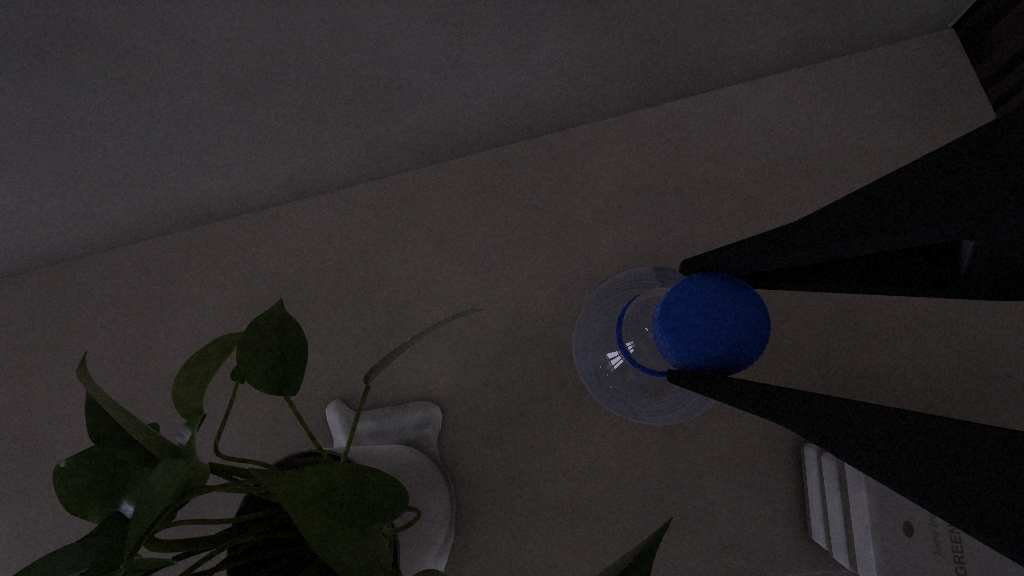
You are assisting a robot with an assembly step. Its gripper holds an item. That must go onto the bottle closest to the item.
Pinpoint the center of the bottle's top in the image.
[664, 328]

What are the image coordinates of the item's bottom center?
[704, 328]

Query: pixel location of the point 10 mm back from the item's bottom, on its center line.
[711, 323]

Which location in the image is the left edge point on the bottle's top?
[622, 329]

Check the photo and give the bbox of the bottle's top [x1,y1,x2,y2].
[623, 288, 708, 369]

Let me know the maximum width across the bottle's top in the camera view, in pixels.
87 px

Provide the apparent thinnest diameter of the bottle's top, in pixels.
81 px

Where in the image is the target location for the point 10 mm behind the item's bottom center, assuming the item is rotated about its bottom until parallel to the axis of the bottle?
[711, 323]

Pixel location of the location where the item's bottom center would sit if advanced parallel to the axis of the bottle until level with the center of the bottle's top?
[701, 330]

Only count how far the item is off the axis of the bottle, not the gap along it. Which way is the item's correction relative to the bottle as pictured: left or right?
Left

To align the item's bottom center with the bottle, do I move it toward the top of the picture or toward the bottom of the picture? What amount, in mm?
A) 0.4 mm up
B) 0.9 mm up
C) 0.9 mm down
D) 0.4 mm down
B

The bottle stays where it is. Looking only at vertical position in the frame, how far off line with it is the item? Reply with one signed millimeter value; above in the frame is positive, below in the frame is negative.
-0.9 mm

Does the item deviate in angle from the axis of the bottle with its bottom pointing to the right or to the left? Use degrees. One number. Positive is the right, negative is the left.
-0.7

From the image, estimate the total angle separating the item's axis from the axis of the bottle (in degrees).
0.7°
